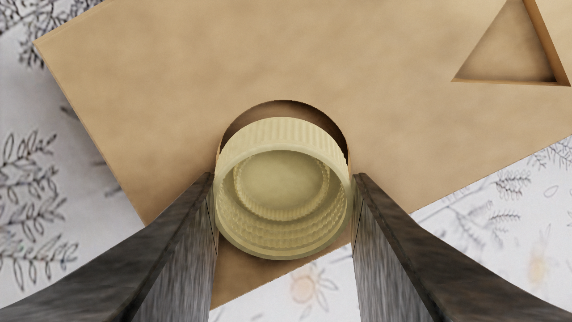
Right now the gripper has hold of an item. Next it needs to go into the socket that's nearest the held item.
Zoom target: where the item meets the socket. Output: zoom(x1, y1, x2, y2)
zoom(190, 70, 420, 300)
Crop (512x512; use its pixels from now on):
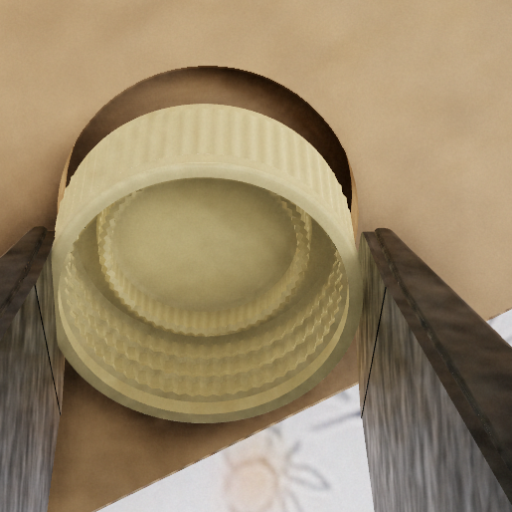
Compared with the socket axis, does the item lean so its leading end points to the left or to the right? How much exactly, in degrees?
Left, 1°
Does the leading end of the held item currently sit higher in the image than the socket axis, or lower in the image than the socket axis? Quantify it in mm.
0 mm
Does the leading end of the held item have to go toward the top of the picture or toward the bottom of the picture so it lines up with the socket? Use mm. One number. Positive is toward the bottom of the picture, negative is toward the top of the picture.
0
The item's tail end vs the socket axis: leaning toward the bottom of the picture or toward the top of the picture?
Down
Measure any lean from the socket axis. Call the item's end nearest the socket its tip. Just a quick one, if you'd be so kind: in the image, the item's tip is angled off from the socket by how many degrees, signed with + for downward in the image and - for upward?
-18°
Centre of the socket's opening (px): x=207, y=215
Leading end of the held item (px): x=204, y=224
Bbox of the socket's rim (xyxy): [57, 65, 358, 358]
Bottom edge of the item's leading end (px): x=204, y=338
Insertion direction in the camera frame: [0.01, -0.24, 0.97]
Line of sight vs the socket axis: 15°
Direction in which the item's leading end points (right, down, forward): [0.00, -0.53, 0.85]
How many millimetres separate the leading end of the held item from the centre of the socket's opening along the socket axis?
Can't tell exactly from nearly end-on: probably 0 to 10 mm. A look from the side would settle it.
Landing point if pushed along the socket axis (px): x=204, y=213
